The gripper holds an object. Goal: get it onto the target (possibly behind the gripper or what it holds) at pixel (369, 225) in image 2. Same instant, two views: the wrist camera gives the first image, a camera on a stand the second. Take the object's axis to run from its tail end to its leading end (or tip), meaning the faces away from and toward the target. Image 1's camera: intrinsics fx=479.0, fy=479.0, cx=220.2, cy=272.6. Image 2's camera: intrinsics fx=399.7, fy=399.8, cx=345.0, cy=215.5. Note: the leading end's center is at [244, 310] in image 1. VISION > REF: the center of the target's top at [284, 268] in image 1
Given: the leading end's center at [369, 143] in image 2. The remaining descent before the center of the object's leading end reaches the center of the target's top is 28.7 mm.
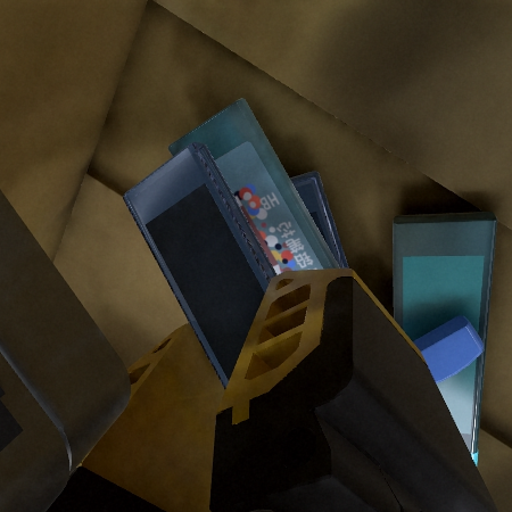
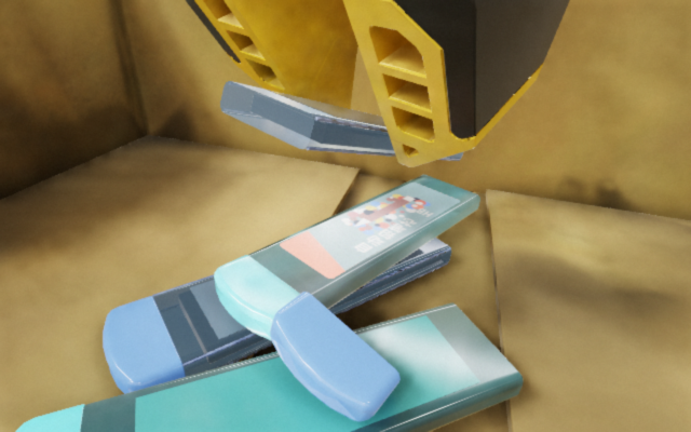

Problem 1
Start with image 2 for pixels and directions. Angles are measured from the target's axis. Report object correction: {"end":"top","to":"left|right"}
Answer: {"end":"top","to":"left"}
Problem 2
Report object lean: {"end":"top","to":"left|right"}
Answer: {"end":"top","to":"right"}
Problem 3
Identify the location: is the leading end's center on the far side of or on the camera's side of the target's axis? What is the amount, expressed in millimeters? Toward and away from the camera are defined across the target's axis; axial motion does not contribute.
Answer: 5.8 mm to the far side
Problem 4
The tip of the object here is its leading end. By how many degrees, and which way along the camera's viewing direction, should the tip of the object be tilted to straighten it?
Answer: 12° away from the camera
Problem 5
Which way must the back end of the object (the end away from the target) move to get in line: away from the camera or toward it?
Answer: Toward it
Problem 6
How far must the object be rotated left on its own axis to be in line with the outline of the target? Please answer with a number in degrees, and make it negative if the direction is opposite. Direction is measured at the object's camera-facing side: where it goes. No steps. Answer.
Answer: 4
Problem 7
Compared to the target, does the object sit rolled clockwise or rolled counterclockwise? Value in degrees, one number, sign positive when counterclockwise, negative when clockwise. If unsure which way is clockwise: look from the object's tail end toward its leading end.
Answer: 4
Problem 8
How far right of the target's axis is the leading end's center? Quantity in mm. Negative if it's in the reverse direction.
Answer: -2.8
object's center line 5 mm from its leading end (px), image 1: [238, 314]
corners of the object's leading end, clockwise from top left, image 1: [134, 195], [205, 142], [370, 441], [282, 469]
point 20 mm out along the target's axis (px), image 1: [271, 297]
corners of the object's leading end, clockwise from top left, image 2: [219, 111], [399, 138], [460, 162], [305, 152]
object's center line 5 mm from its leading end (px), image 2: [374, 128]
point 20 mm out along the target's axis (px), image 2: [374, 174]
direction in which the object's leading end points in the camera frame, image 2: [-0.30, 0.90, 0.31]
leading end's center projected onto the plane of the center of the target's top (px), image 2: [362, 217]
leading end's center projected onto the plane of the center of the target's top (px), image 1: [267, 268]
